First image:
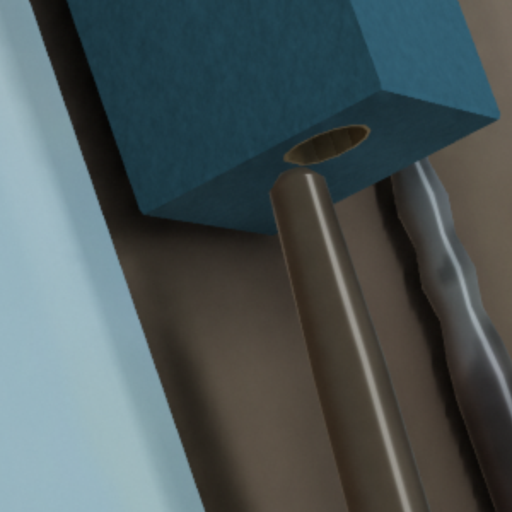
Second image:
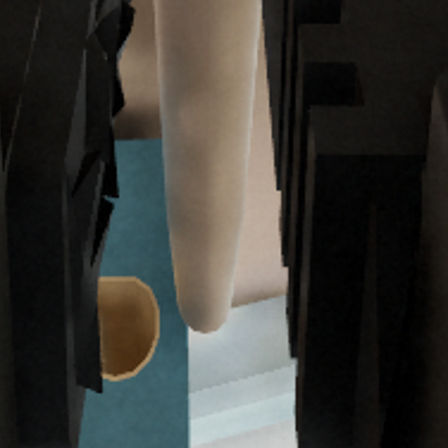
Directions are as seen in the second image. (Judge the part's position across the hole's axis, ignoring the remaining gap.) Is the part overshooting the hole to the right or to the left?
right
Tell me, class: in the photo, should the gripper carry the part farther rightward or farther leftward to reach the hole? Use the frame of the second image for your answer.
It should carry it farther leftward.
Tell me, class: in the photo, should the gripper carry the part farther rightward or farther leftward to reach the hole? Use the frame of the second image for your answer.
It should carry it farther leftward.
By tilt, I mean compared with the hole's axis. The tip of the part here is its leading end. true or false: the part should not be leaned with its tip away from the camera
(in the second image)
false
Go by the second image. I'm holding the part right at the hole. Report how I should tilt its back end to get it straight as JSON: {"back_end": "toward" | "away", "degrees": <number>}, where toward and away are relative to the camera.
{"back_end": "toward", "degrees": 4.5}
